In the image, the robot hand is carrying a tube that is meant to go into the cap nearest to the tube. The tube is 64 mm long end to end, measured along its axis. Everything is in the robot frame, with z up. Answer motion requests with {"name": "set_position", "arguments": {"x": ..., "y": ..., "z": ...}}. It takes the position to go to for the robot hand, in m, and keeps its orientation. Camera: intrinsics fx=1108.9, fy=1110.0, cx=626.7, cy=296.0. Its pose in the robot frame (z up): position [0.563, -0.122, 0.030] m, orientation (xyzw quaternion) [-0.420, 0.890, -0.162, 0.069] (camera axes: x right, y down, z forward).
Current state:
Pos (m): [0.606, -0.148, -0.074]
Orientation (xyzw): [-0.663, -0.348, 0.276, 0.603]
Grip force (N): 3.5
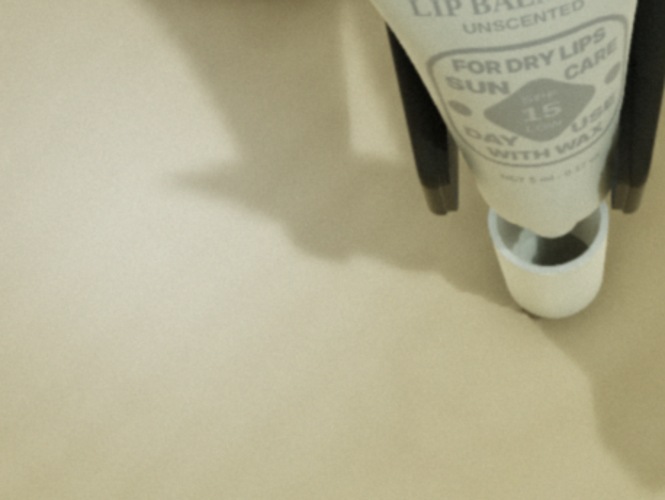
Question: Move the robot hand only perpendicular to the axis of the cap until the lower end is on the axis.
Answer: {"name": "set_position", "arguments": {"x": 0.606, "y": -0.148, "z": -0.074}}
